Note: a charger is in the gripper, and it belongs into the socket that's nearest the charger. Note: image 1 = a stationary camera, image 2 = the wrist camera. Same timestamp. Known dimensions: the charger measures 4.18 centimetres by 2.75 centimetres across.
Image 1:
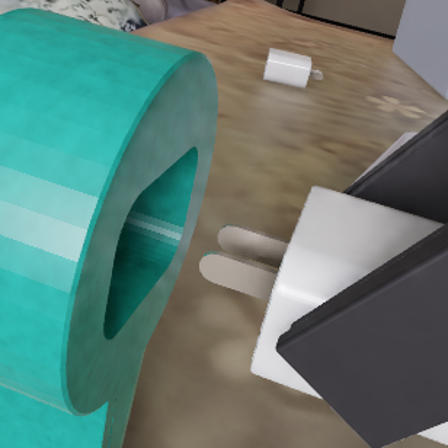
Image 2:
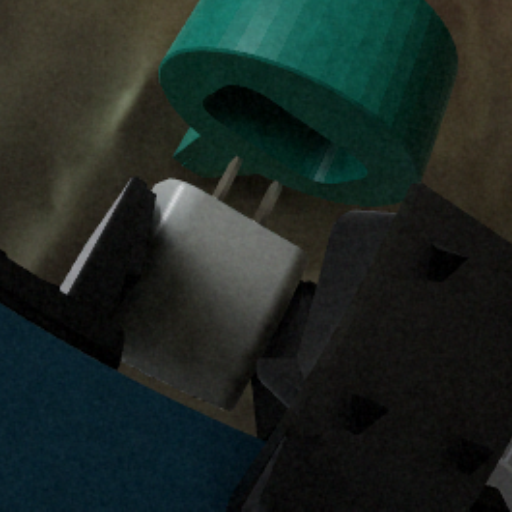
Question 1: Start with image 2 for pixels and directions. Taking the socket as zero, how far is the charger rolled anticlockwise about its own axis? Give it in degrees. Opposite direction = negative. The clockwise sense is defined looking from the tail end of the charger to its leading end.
2

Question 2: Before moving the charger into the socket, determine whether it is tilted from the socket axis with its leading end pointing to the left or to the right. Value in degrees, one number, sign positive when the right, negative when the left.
0

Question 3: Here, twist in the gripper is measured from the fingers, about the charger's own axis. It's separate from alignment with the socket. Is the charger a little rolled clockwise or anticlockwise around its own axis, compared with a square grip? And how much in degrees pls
1° clockwise

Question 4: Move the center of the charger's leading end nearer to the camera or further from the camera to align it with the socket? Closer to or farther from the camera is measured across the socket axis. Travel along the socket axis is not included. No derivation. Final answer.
further

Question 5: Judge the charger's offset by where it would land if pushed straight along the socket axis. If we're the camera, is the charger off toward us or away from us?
toward us
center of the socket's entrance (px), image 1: x=156, y=236
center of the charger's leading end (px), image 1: x=209, y=246
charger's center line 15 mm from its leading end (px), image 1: x=280, y=270
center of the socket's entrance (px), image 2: x=283, y=139
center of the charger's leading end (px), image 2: x=258, y=169
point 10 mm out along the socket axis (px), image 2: x=267, y=169
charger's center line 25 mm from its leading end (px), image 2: x=214, y=254
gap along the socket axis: 12.7 mm
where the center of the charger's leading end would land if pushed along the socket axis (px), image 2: x=278, y=129
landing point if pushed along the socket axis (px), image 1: x=152, y=227

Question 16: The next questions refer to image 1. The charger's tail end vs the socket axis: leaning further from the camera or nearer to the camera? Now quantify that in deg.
0°

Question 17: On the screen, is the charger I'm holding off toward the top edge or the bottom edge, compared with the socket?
top

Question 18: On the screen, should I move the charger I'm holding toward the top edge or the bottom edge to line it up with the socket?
bottom
